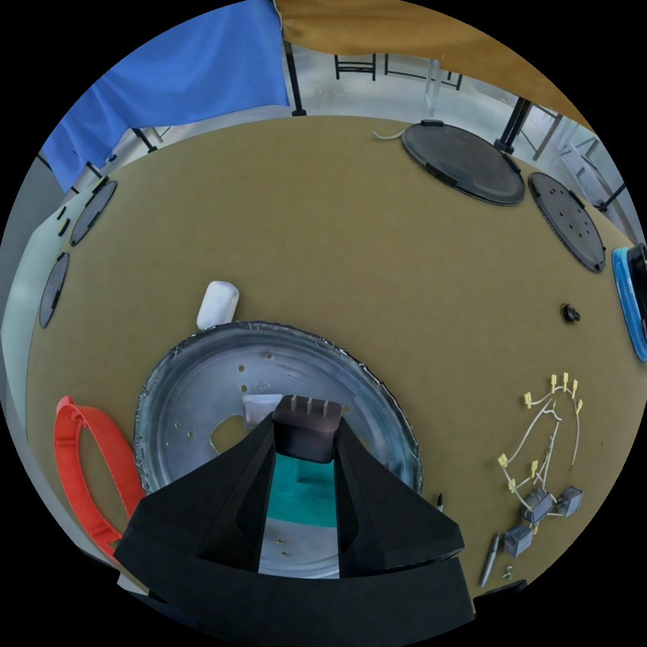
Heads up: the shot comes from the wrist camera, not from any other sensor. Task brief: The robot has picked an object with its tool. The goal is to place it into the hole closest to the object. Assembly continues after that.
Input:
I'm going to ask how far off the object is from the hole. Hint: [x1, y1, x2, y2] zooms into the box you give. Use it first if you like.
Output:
[220, 370, 420, 570]
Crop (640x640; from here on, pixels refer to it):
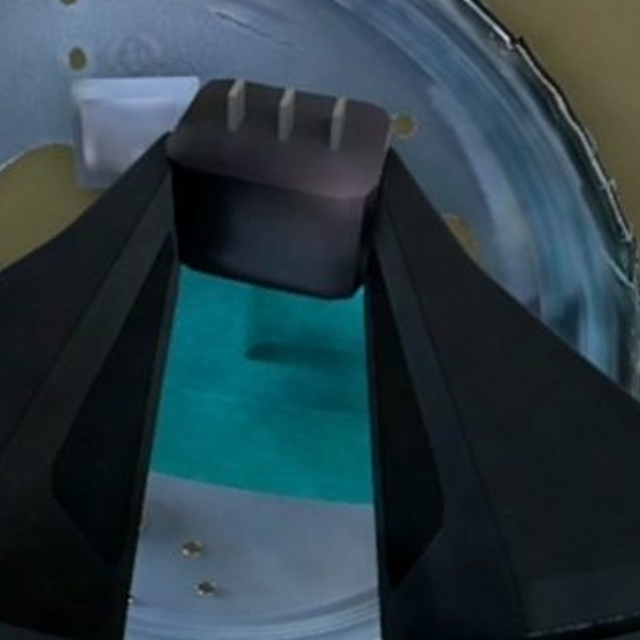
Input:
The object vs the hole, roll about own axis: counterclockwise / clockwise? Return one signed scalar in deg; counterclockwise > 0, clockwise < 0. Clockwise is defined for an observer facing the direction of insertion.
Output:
-4
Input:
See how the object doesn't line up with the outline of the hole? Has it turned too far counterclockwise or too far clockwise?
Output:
clockwise
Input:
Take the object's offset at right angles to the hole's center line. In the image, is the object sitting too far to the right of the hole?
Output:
No
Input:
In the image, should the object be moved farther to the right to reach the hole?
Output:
Yes
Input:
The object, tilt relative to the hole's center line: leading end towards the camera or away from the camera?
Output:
Away
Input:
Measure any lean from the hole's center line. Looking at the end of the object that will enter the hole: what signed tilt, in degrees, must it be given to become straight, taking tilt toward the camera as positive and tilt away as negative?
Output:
13°
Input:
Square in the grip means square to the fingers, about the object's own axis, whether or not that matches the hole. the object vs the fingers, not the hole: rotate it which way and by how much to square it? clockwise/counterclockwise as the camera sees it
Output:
counterclockwise, 11°
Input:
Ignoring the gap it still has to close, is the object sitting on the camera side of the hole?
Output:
Yes
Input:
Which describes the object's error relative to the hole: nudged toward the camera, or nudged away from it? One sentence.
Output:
It's nudged toward the camera.
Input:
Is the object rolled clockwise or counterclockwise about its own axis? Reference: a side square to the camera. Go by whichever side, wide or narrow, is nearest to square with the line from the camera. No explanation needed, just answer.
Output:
Clockwise
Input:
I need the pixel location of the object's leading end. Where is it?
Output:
(278, 237)
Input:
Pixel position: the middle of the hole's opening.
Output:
(319, 326)
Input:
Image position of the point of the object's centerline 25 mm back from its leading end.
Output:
(282, 111)
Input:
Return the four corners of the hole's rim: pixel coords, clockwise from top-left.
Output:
(249, 281), (404, 297), (401, 375), (223, 355)
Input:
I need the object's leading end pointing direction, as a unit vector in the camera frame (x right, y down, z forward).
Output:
[-0.06, 0.95, 0.29]
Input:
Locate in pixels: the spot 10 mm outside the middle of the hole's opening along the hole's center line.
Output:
(321, 285)
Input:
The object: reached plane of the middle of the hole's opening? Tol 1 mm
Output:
No
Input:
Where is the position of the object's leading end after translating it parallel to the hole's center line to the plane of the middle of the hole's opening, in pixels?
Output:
(274, 362)
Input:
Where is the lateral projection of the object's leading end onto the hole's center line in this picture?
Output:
(326, 204)
